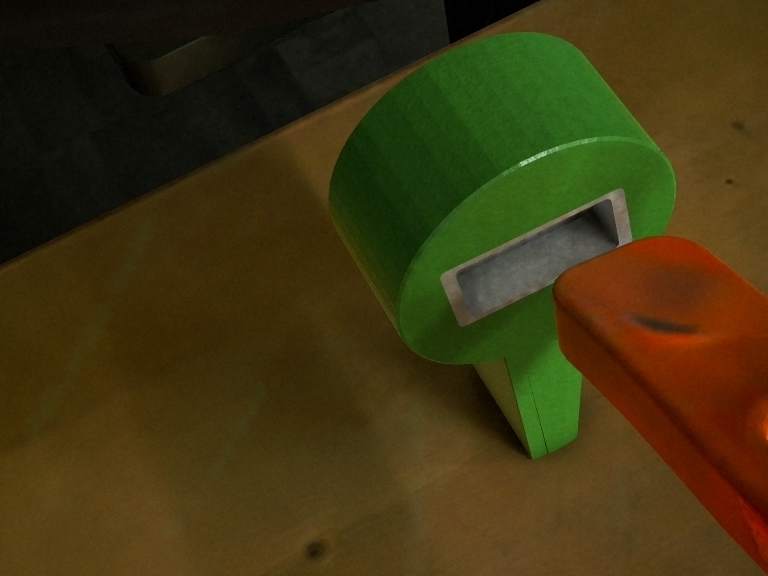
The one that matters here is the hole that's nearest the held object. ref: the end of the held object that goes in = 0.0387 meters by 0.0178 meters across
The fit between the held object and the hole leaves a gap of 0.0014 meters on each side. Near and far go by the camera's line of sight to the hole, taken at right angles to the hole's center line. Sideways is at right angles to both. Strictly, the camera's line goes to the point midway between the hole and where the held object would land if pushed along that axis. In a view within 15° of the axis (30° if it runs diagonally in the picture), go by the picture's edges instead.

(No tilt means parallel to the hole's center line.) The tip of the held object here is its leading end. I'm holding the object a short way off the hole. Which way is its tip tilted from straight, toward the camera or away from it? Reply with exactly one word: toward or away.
away
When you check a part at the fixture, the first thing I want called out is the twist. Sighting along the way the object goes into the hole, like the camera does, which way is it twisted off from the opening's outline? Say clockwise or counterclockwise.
clockwise
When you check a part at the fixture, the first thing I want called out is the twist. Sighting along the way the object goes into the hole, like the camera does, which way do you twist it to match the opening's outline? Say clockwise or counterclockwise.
counterclockwise
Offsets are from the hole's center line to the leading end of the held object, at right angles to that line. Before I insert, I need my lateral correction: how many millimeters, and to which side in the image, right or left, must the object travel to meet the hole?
9.8 mm, left
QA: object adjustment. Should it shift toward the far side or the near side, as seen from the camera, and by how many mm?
Far side, 3.5 mm
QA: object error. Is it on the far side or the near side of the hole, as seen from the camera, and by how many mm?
Near side, 3.5 mm
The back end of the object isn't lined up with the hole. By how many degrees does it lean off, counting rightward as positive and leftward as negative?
+8°
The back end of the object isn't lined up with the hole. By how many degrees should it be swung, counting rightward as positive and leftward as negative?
-8°
